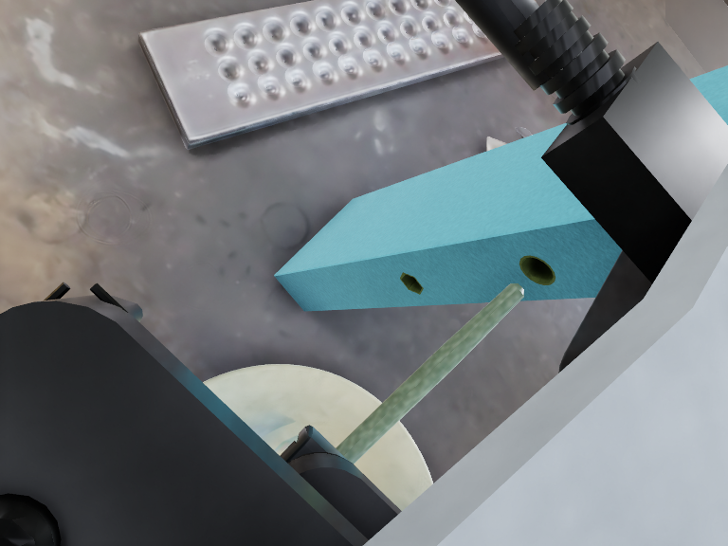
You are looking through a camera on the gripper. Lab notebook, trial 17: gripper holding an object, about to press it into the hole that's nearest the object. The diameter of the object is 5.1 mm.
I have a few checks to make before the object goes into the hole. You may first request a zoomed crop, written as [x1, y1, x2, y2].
[440, 230, 580, 370]
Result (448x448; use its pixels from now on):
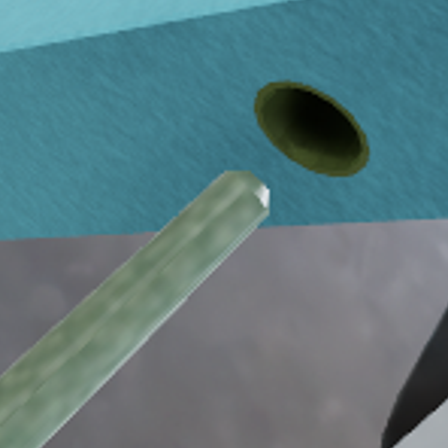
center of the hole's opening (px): (310, 129)
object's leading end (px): (258, 181)
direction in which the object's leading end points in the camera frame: [0.72, -0.70, -0.02]
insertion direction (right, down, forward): [0.62, -0.66, 0.42]
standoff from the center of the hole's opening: 5 mm
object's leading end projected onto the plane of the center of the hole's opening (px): (299, 127)
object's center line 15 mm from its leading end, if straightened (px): (137, 339)
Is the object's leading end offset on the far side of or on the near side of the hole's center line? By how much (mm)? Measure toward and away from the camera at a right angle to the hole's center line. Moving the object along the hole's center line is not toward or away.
1 mm to the far side
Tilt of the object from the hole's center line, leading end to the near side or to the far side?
near side
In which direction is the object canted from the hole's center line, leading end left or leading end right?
right
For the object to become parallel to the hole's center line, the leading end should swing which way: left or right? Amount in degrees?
8.5 degrees left
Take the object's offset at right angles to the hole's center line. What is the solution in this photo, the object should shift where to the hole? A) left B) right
B
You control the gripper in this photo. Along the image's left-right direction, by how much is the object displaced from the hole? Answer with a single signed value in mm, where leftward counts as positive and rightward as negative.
+1 mm
